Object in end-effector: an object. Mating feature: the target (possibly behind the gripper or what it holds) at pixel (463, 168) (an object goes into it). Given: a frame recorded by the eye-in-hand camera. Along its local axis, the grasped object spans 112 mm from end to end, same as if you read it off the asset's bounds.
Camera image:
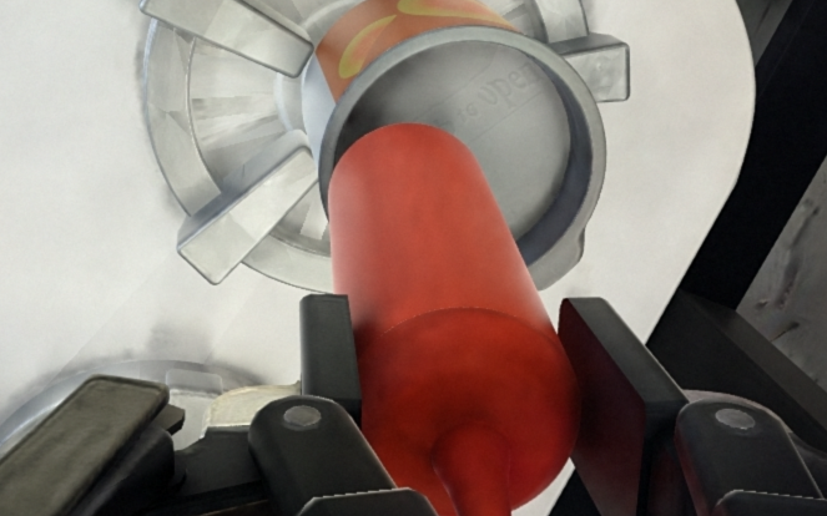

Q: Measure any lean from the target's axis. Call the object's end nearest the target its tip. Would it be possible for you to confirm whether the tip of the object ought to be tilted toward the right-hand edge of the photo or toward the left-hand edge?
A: It ought to be tilted toward the left-hand edge.

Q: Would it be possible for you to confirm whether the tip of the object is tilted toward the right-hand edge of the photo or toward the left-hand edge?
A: It is tilted toward the right-hand edge.

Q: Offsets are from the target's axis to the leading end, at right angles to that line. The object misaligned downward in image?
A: Yes

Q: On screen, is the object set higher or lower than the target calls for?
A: lower

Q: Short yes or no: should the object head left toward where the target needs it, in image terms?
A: No

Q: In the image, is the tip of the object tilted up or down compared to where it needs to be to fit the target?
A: up

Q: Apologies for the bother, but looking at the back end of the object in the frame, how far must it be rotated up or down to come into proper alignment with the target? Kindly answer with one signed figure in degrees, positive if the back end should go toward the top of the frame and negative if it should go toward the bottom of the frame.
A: +2°
